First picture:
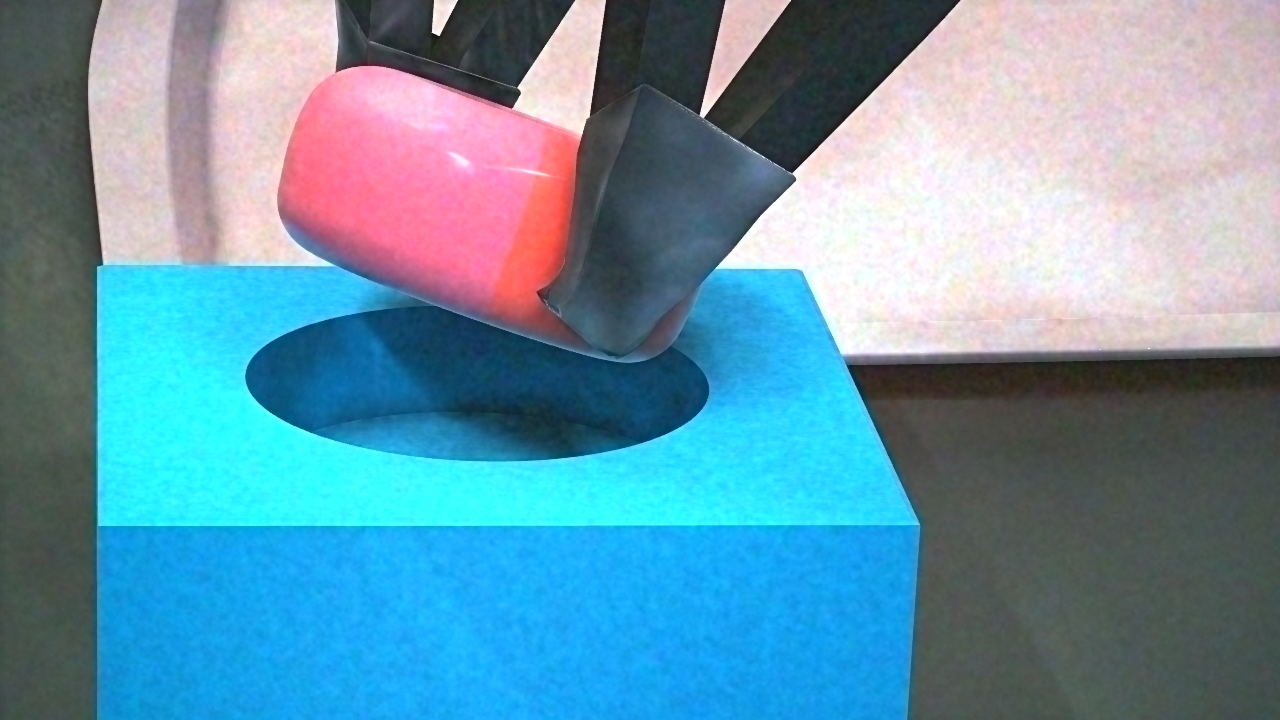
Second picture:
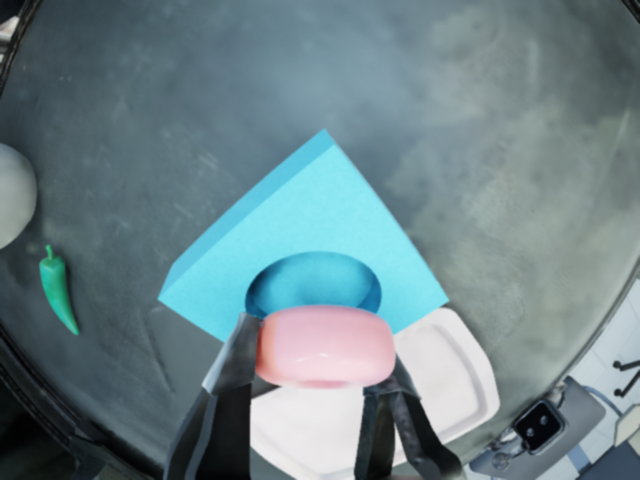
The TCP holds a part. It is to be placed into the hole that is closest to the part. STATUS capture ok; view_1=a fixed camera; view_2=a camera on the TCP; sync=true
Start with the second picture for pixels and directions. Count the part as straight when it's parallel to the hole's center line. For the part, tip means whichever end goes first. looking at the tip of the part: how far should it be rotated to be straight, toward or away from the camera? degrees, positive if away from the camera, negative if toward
+21°
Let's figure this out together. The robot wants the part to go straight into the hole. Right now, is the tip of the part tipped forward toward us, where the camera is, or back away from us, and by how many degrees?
Forward toward us, 21 degrees.
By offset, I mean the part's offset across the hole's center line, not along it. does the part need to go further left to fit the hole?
yes
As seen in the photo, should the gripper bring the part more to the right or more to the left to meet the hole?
It should bring it more to the left.
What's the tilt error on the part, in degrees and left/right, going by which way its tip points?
9° right
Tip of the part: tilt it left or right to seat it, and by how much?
Left by 9°
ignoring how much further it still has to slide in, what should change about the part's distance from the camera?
make it closer
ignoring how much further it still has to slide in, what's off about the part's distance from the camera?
it's too far
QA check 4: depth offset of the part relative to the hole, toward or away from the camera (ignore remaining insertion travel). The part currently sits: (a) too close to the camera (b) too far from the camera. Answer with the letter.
b
